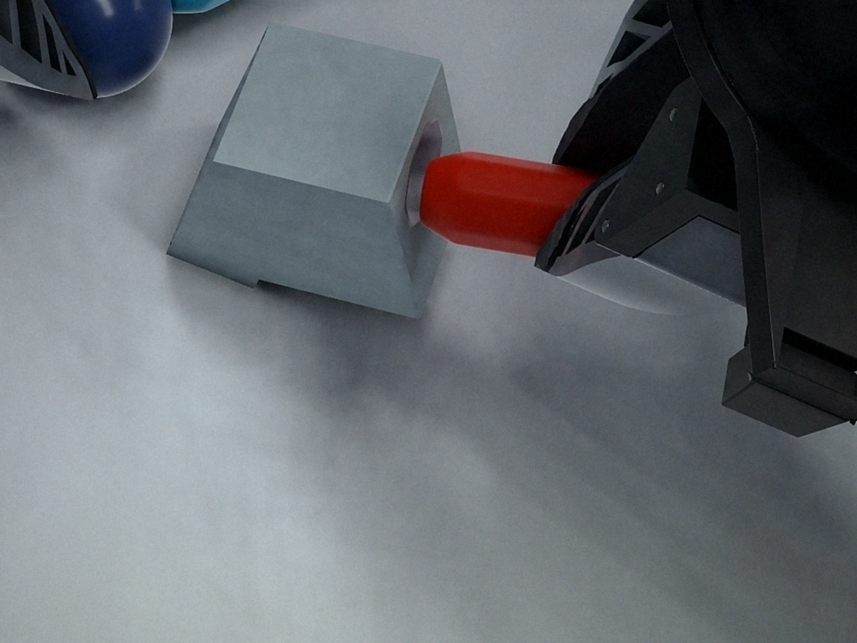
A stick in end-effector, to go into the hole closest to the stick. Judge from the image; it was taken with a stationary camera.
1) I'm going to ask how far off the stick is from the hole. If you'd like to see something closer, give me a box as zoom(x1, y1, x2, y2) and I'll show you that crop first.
zoom(330, 30, 620, 320)
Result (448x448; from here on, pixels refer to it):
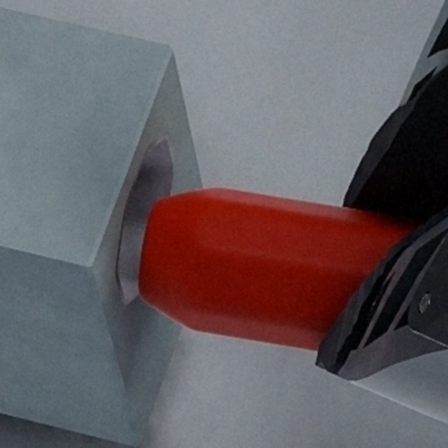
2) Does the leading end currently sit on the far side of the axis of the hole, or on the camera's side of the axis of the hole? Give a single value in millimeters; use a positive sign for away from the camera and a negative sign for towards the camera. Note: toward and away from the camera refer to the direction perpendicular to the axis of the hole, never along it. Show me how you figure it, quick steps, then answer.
Leading end at (147, 249), hole at (146, 218)
Gap along the axis ≈ 1.7 mm
Pushed straight in, it lands at (134, 246)
Its miss has a component of 4.4 px towards the camera
Scale that way ≈ 1.94 px/mm
Offset = 4.4 / 1.94 = 2.3 mm
So: -2.3
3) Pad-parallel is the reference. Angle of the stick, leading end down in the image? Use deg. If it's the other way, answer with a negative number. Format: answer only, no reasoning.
0
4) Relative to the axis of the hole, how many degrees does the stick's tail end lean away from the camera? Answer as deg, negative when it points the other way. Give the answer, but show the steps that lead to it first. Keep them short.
Leading end at (147, 249)
20 mm back along its center line: (296, 273)
If it were straight, that would be at (291, 283)
The difference has a component of 4.2 px away from the camera
At about 1.66 px/mm, that's 4.2 / 1.66 = 2.5 mm
Its tail end leans asin(2.5 / 20) = 7° that way, so its leading end points towards the camera
So: 7
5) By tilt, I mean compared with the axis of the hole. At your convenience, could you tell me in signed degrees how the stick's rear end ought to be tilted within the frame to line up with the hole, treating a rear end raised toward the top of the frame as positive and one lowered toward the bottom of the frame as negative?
-4°
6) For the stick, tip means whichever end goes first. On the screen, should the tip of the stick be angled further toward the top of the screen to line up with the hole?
Yes
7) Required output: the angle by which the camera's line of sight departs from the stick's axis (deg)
83°
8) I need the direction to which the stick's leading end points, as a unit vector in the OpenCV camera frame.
[-0.98, -0.17, 0.12]
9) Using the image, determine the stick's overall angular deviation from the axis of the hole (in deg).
8°
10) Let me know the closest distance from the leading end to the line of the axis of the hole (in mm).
4.5 mm
